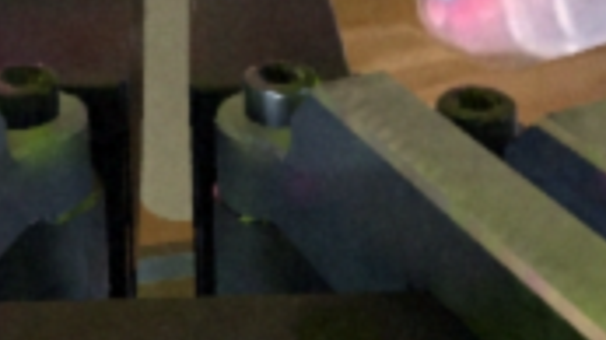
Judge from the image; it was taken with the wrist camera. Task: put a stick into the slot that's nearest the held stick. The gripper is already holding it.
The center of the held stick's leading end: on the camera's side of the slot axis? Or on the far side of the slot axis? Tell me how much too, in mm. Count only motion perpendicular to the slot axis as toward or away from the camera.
far side, 2 mm
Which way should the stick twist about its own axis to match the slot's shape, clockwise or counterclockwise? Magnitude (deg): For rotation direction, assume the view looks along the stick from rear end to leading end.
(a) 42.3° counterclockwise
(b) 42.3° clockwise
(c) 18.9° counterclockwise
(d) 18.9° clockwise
c
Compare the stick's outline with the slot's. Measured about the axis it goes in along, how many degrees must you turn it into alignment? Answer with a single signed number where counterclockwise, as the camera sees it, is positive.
+18.9 degrees
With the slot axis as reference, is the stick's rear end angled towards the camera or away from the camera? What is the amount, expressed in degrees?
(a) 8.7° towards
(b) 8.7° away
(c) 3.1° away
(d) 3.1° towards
c
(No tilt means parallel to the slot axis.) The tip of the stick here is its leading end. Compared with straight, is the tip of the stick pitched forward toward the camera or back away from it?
The tip is pitched forward toward the camera.
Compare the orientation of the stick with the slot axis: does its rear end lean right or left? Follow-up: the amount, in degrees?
left, 1.2°
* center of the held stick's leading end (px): (175, 216)
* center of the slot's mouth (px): (176, 266)
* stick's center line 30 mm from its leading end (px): (170, 49)
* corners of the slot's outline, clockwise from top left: (134, 261), (213, 250), (218, 271), (138, 282)
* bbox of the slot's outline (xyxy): [134, 250, 218, 282]
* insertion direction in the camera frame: [-0.01, 0.82, 0.57]
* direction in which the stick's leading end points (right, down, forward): [0.02, 0.85, 0.52]
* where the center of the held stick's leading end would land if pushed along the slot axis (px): (175, 252)
